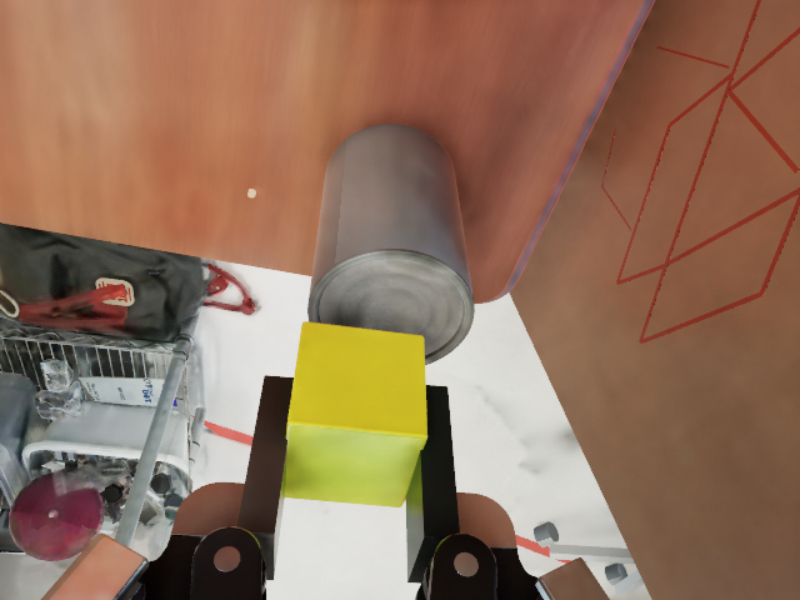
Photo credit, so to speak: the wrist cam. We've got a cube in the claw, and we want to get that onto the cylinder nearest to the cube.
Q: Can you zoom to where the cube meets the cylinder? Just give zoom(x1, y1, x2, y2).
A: zoom(180, 220, 530, 570)
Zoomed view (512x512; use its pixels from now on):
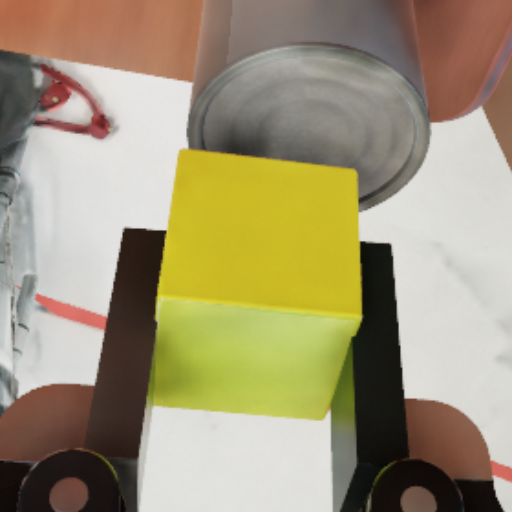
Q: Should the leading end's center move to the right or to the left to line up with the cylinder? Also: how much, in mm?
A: Right, 8.7 mm
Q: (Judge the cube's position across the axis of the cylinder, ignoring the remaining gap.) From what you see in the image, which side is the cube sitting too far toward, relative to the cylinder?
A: The left
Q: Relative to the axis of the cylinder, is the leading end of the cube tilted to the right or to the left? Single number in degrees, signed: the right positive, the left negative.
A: 1
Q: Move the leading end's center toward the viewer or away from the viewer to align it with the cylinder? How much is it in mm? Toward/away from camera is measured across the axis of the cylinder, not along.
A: Toward, 5.5 mm
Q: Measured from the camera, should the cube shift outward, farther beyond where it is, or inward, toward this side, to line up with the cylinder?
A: Inward
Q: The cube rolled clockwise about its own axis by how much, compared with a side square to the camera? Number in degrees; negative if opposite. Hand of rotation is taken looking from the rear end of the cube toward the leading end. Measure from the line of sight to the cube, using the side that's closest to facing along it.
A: 5
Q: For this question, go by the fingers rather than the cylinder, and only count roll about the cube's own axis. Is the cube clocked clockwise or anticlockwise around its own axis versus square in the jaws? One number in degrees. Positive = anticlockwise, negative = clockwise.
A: -2
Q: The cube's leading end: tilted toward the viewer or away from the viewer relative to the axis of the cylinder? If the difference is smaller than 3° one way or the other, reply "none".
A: none
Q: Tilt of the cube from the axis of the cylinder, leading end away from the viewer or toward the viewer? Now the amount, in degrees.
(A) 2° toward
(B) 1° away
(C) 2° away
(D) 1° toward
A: A
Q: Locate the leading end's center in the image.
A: (257, 215)
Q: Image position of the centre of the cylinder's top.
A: (308, 138)
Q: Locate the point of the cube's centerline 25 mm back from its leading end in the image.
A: (249, 343)
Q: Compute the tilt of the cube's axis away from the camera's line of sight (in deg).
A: 51°
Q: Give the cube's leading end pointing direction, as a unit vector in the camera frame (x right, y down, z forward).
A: [0.00, -0.70, 0.71]
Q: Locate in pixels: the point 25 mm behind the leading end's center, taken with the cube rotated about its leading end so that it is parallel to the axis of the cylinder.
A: (251, 341)
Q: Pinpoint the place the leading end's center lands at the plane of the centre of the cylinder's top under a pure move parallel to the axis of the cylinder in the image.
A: (260, 159)
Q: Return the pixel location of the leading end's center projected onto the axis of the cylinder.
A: (309, 194)
